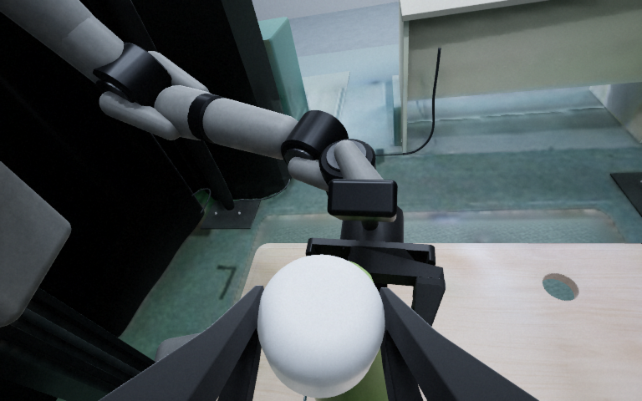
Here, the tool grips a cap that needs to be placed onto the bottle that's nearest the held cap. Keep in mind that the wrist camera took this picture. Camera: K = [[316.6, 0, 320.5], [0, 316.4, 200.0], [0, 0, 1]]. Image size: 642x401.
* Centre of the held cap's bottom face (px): (320, 332)
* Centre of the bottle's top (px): (334, 294)
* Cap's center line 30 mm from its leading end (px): (322, 302)
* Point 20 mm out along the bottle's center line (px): (327, 269)
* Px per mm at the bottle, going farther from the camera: 2.0
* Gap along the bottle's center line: 8.6 mm
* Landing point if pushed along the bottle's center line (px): (324, 341)
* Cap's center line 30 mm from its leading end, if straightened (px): (304, 294)
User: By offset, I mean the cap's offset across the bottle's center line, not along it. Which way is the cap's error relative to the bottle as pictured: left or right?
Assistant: Left
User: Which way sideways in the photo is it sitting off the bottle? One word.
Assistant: left
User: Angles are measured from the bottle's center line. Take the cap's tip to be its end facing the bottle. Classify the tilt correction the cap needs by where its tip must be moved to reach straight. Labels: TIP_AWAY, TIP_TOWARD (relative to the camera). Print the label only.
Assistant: TIP_TOWARD
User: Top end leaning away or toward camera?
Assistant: toward
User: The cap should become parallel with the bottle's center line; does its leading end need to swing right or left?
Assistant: Right
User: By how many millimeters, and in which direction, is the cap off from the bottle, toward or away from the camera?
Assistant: 18.0 mm toward the camera
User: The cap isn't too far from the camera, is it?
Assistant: No, it isn't.
